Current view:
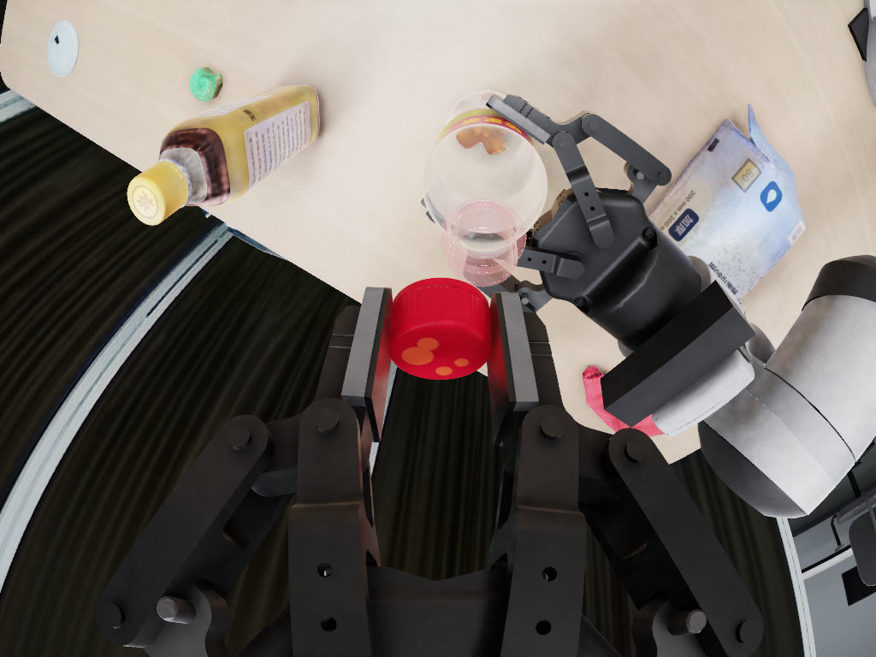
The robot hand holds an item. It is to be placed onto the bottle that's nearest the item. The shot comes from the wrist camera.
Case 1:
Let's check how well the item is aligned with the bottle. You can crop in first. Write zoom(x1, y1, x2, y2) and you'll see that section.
zoom(290, 120, 560, 390)
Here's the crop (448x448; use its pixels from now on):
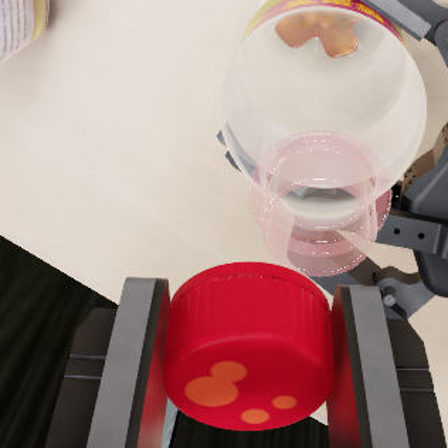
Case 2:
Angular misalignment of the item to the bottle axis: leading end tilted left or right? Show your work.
Leading end at (249, 318)
10 mm back along its center line: (249, 363)
If it were straight, that would be at (243, 355)
The difference has a component of 5.2 px right
At about 5.87 px/mm, that's 5.2 / 5.87 = 0.9 mm
Its tail end leans asin(0.9 / 10) = 5° that way, so its leading end points left
Answer: left
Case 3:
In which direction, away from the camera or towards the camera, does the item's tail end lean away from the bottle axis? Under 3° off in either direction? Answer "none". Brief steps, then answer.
If it were straight, the item would be seen about 39° from end-on
It's seen about 50° from end-on
Its tail end leans 50 - 39 = 11° away from the camera, so its leading end points towards the camera
Answer: away
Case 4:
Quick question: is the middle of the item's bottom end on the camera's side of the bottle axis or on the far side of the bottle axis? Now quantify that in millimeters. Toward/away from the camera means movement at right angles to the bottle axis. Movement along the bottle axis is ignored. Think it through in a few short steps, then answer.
Leading end at (249, 318), bottle at (318, 230)
Gap along the axis ≈ 27.6 mm
Pushed straight on, it lands at (260, 237)
Its miss has a component of 11.7 px away from the camera
Scale that way ≈ 3.99 px/mm
Offset = 11.7 / 3.99 = 2.9 mm
Answer: 2.9 mm to the far side
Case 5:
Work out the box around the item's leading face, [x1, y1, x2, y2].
[168, 260, 330, 366]
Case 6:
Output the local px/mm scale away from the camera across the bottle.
4.0
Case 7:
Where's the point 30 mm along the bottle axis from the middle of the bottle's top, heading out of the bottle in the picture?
(318, 319)
